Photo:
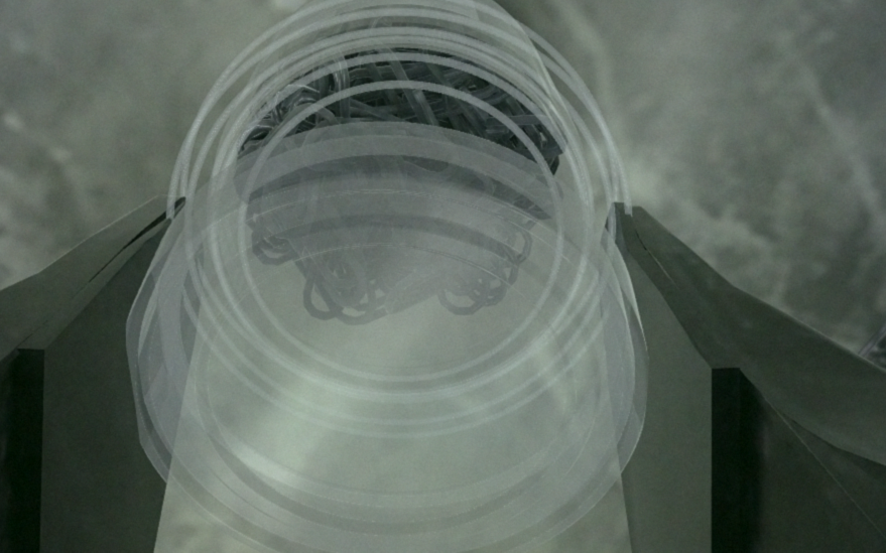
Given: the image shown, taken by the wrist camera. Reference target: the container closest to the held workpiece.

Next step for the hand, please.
Swing the held workpiece's rear end 2.9° right and 9.7° towards the camera, pivoting on its leading end. Move the held workpiece 1.2 mm right and 8.0 mm towards the camera. Then guide it straight on.
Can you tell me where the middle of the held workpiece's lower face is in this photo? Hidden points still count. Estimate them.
[392, 338]
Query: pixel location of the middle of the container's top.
[402, 242]
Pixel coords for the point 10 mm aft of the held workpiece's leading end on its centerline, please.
[387, 392]
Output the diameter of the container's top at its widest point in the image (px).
383
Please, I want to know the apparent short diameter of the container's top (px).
350
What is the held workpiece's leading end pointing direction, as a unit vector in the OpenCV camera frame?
[0.00, -0.53, 0.85]
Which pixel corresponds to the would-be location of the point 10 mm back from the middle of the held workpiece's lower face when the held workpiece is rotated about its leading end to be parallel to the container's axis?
[391, 380]
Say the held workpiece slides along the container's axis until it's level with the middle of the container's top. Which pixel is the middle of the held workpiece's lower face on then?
[392, 299]
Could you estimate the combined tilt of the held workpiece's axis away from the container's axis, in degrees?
10.1
